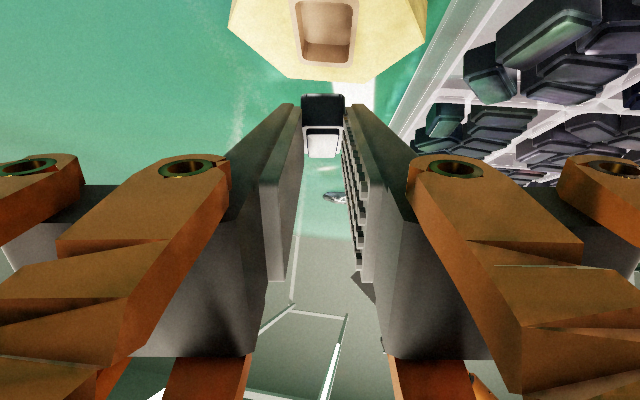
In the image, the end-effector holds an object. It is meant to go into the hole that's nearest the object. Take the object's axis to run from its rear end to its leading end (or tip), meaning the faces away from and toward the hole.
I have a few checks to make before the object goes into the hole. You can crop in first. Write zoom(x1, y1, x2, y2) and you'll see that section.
zoom(240, 0, 440, 200)
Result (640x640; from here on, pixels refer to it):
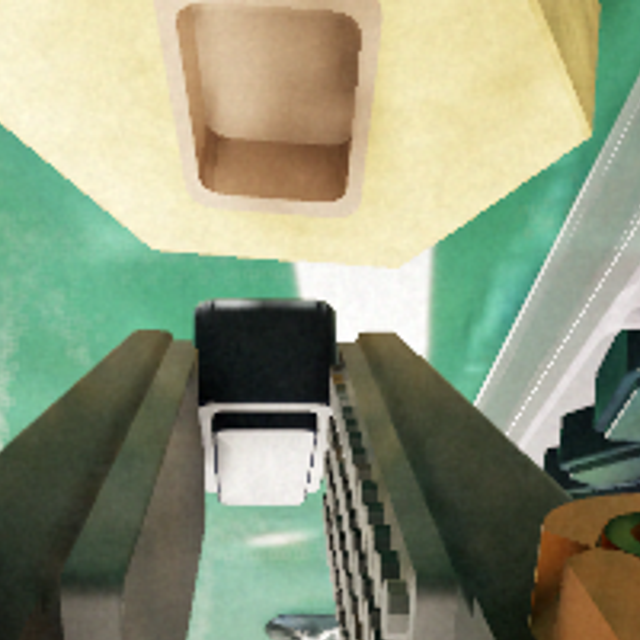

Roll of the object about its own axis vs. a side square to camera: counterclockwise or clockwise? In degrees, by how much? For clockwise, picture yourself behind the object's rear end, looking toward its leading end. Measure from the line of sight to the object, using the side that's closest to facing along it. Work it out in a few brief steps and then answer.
Across its leading end, its midline runs from x=198, y=359 to x=327, y=359
Square to the camera, that would run from x=198, y=359 to x=327, y=358
So it's rolled about 1° clockwise
Answer: clockwise, 1°

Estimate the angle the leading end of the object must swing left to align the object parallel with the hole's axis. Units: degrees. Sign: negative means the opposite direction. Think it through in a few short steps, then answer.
Leading end at x=262, y=359
10 mm back along its center line: x=263, y=444
If it were straight, that would be at x=253, y=444
The difference has a component of 9.8 px right
At about 9.08 px/mm, that's 9.8 / 9.08 = 1.1 mm
Its rear end leans asin(1.1 / 10) = 6° that way, so its leading end points left
Answer: -6

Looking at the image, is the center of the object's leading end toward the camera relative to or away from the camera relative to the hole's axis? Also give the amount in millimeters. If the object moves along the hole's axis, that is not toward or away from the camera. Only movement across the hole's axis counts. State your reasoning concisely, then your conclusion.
Leading end at x=262, y=359, hole at x=270, y=116
Gap along the axis ≈ 25.7 mm
Pushed straight in, it lands at x=286, y=150
Its miss has a component of 31.7 px away from the camera
Scale that way ≈ 5.77 px/mm
Offset = 31.7 / 5.77 = 5.5 mm
Answer: away, 5.5 mm

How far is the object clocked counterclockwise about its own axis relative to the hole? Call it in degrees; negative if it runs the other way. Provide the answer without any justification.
-3

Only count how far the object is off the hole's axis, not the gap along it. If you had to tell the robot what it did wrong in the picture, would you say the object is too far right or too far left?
I'd say it's too far right.

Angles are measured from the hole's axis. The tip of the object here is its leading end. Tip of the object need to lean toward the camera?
Yes

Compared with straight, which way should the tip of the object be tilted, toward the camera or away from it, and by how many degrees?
Toward the camera, 2°

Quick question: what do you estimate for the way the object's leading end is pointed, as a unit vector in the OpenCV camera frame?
[0.00, -0.98, 0.18]

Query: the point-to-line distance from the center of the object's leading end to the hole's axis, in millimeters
5.9 mm
